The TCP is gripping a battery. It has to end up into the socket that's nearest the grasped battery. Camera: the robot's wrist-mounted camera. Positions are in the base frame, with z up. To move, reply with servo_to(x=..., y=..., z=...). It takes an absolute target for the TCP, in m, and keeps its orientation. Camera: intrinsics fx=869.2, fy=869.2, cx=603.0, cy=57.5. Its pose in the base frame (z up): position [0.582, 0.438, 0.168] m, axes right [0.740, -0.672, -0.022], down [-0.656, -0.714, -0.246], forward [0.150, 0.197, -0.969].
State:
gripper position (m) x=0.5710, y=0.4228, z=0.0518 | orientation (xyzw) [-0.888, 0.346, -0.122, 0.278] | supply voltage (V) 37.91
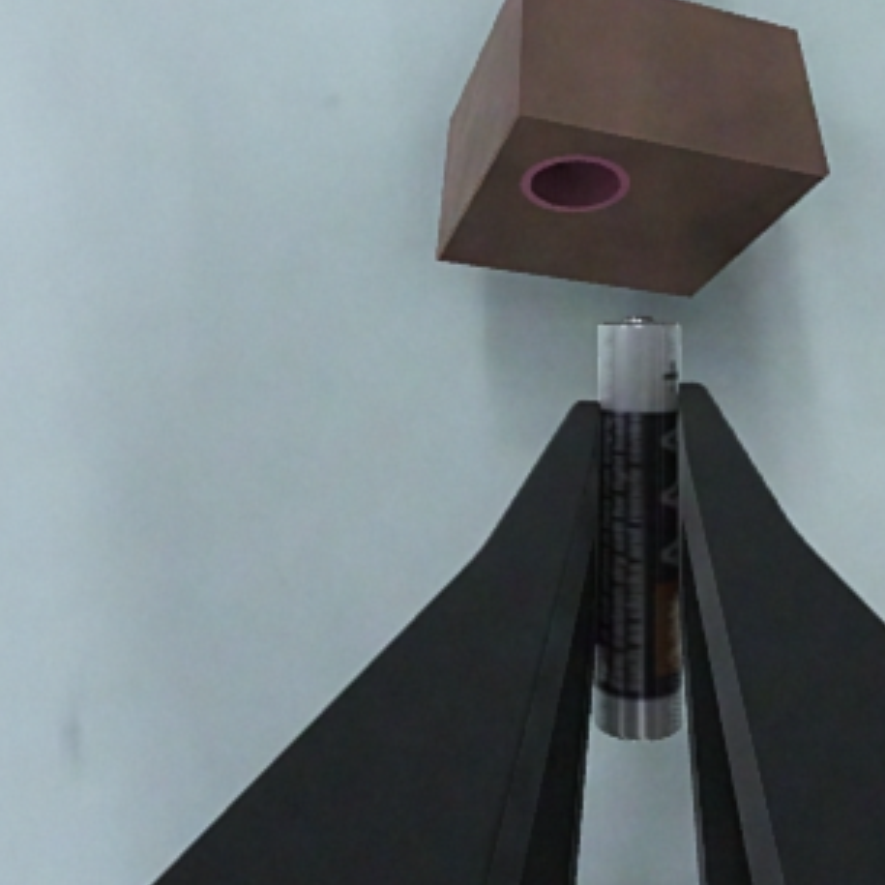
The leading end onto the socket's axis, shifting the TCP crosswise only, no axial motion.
servo_to(x=0.5658, y=0.4286, z=0.0542)
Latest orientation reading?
[-0.888, 0.346, -0.122, 0.278]
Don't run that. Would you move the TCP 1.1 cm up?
servo_to(x=0.5710, y=0.4228, z=0.0628)
